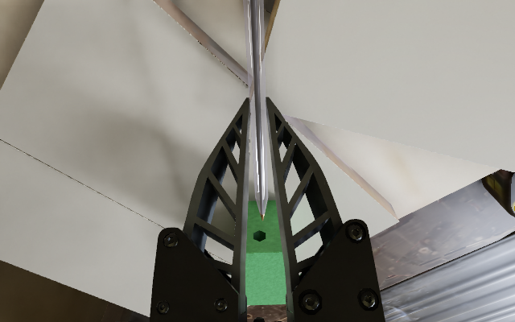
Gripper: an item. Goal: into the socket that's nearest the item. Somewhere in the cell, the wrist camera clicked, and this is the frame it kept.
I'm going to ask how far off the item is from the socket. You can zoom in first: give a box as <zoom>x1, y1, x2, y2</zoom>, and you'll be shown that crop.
<zoom>230, 170, 330, 270</zoom>
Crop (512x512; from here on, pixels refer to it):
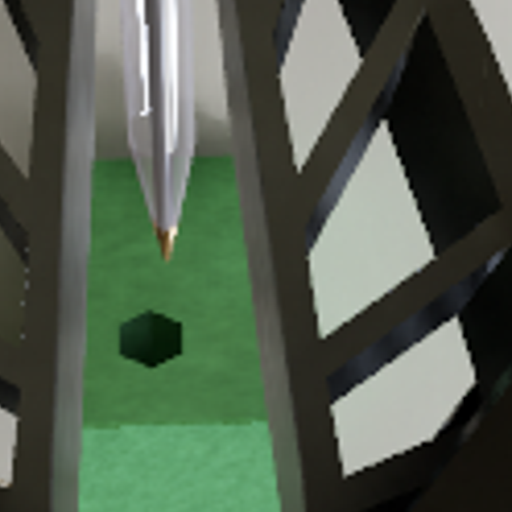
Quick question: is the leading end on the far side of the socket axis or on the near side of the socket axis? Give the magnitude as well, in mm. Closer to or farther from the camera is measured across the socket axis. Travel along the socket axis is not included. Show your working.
Leading end at [166, 258], socket at [150, 338]
Gap along the axis ≈ 15.7 mm
Pushed straight in, it lands at [170, 350]
Its miss has a component of 12.1 px to the near side
Scale that way ≈ 6.91 px/mm
Offset = 12.1 / 6.91 = 1.8 mm
So: near side, 1.8 mm
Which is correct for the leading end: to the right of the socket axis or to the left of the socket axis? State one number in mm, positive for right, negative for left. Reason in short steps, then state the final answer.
Leading end at [166, 258], socket at [150, 338]
Gap along the axis ≈ 15.7 mm
Pushed straight in, it lands at [170, 350]
Its miss has a component of 19.1 px right
Scale that way ≈ 8.57 px/mm
Offset = 19.1 / 8.57 = 2.2 mm
So: 2.2
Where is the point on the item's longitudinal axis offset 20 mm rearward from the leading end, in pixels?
[161, 129]
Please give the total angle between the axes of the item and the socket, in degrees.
1°
